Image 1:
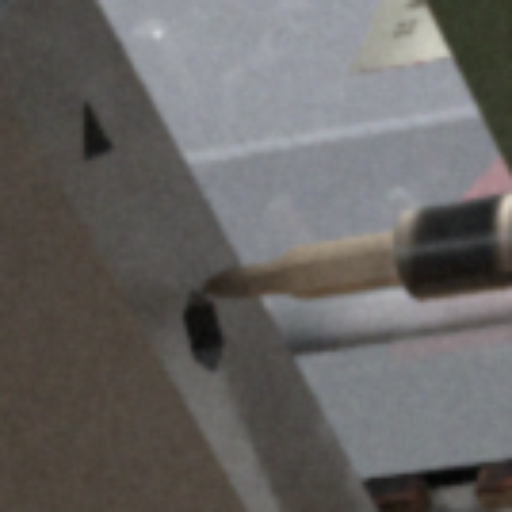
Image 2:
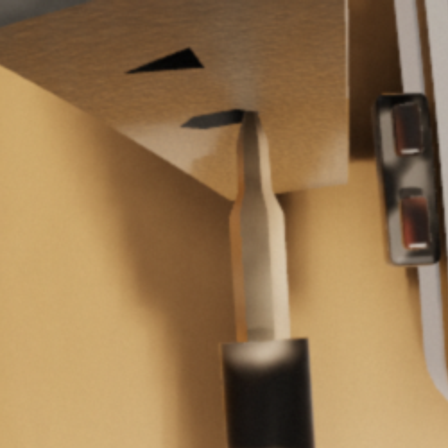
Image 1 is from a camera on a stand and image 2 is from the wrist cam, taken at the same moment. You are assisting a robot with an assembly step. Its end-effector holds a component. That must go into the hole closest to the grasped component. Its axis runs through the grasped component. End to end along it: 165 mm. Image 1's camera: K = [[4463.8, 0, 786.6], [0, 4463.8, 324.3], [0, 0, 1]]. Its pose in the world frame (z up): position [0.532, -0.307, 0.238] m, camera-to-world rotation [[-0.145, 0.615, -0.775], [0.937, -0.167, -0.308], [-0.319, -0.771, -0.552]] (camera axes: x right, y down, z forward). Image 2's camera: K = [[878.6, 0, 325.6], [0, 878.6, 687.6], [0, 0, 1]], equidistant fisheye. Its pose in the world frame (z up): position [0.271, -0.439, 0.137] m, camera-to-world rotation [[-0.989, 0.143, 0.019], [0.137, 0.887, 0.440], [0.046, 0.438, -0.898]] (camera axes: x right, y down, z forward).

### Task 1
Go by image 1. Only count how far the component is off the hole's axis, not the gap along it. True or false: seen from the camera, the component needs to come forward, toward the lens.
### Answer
True

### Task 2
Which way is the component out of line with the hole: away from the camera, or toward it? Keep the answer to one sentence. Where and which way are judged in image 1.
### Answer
It is out of line away from the camera.

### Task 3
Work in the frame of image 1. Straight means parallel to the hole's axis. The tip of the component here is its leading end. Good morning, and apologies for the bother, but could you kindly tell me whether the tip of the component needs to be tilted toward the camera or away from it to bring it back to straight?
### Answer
Toward

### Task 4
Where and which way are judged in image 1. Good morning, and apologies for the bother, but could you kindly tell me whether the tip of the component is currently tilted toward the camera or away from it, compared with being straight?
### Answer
Away

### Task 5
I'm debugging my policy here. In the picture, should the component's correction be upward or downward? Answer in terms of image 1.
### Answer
Downward

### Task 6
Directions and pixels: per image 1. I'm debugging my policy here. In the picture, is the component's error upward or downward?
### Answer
Upward
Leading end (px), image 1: (203, 288)
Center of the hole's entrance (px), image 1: (203, 331)
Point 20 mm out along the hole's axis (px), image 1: (442, 286)
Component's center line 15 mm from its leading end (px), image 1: (375, 261)
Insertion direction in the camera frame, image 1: [-0.94, 0.17, 0.31]
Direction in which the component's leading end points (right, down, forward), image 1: [-0.91, 0.13, 0.39]
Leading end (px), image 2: (250, 112)
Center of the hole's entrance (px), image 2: (219, 119)
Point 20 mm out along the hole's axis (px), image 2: (256, 355)
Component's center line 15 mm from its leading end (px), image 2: (261, 296)
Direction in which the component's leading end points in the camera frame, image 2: [-0.05, -0.91, -0.42]
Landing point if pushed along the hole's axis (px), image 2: (249, 109)
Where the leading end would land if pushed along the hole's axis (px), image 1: (200, 289)

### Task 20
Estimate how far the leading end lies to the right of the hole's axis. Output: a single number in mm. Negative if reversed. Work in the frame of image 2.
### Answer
2.4

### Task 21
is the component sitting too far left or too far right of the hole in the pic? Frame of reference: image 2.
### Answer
too far right
